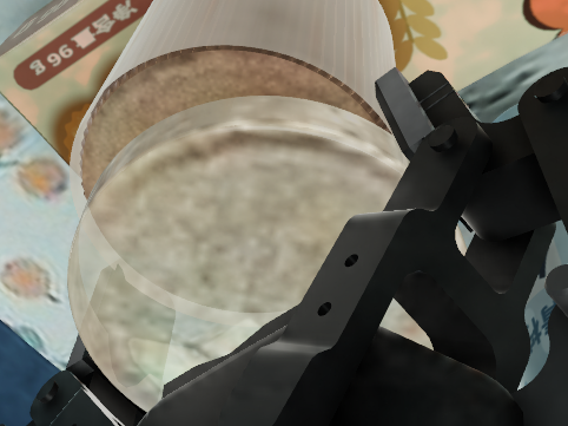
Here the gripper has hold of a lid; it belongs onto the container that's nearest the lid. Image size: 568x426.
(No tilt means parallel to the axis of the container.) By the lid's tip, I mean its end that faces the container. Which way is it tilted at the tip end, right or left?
left
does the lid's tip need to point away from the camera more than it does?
no
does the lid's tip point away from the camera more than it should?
yes
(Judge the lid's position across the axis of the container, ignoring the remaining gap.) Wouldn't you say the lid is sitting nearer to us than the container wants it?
No
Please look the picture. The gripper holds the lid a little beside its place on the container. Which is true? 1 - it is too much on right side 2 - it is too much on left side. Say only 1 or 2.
1
